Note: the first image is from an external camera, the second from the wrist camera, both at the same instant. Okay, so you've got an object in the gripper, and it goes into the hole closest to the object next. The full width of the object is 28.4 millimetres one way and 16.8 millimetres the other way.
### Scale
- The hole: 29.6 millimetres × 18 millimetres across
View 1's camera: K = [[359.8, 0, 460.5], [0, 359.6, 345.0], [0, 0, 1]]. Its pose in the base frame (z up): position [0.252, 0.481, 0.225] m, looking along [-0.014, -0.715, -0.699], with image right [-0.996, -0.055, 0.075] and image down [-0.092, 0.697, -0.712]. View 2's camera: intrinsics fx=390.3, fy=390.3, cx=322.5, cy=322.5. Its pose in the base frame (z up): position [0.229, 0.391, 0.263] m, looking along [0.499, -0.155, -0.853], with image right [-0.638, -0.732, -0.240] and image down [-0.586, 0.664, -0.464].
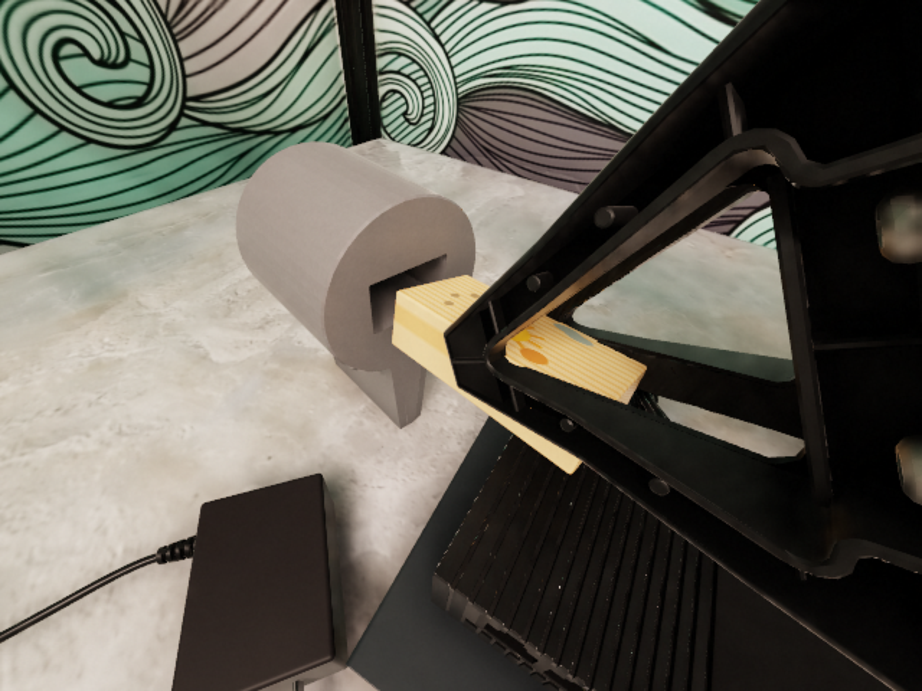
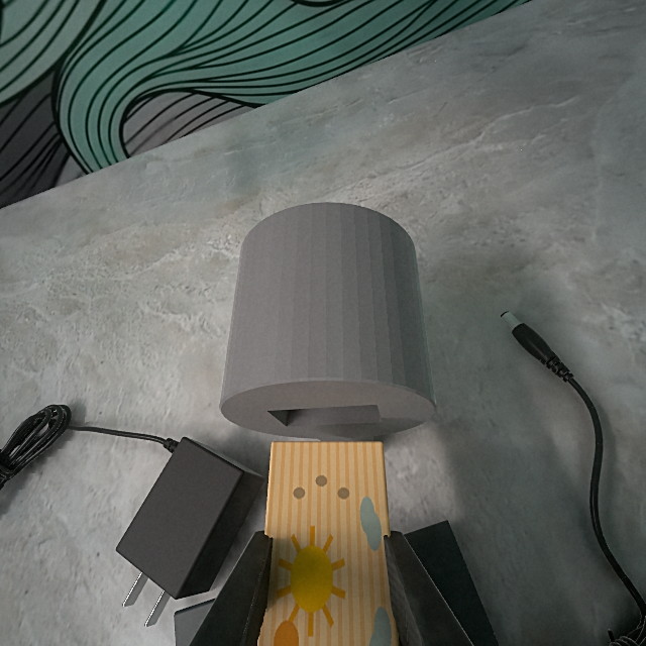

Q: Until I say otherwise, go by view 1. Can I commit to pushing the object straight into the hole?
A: No. Swing the object's tail end 4 degrees down in the image and 2 degrees farther from the camera, pivoting on its leading end. Roll it 12 degrees counterclockwise, as seen from its tail end. Then guide it straight in.
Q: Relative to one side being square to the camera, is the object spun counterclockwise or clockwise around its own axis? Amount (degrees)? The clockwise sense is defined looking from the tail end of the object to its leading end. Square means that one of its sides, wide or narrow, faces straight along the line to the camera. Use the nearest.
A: 34 degrees counterclockwise
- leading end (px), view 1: x=430, y=307
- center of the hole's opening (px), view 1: x=411, y=293
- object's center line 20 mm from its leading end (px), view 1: x=480, y=337
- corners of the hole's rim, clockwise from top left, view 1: x=368, y=285, x=447, y=253, x=443, y=299, x=373, y=335
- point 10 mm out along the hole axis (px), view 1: x=432, y=308
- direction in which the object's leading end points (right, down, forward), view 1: [-0.73, -0.47, 0.50]
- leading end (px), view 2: x=327, y=449
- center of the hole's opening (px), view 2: x=327, y=416
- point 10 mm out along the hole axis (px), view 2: x=327, y=453
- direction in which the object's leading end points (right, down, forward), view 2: [0.01, -0.84, 0.54]
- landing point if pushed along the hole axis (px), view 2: x=327, y=416
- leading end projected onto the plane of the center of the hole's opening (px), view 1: x=411, y=293
